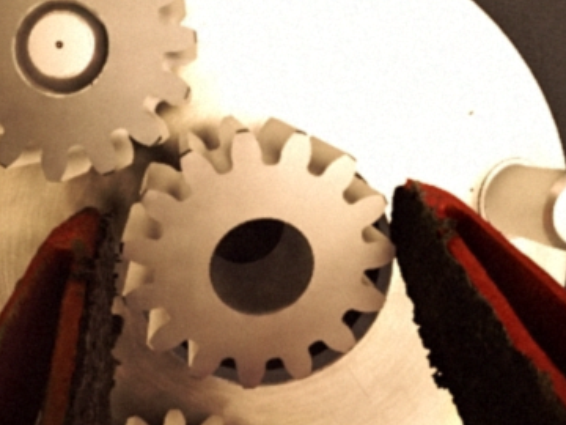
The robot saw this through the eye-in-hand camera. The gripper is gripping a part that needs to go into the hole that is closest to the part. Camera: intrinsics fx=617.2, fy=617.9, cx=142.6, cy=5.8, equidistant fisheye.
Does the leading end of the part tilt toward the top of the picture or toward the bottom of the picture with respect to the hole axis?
up

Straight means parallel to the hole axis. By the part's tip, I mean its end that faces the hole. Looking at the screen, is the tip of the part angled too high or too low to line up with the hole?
Too high

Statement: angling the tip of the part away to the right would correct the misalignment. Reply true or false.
true

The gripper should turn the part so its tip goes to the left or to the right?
So the tip goes to the right.

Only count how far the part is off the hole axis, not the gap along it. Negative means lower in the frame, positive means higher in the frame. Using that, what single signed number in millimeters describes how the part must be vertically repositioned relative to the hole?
-9.3 mm

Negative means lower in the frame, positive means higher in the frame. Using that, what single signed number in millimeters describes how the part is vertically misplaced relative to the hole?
+9.3 mm

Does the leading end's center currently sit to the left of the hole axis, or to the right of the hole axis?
left

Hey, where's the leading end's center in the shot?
(243, 225)

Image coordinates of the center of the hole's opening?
(267, 268)

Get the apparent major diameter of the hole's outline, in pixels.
258 px

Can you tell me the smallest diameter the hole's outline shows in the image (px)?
240 px

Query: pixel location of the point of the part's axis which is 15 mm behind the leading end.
(253, 248)

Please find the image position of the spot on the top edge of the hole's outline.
(268, 139)

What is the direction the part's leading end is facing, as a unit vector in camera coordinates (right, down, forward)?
[0.05, 0.09, 0.99]

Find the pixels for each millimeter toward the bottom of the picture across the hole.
4.9

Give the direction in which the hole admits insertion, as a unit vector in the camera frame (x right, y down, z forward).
[0.09, 0.19, 0.98]

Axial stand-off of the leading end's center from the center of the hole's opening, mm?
Can't tell exactly from nearly end-on: roughly 0 to 12 mm. A look from the side would help.

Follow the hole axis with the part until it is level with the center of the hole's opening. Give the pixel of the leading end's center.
(242, 222)
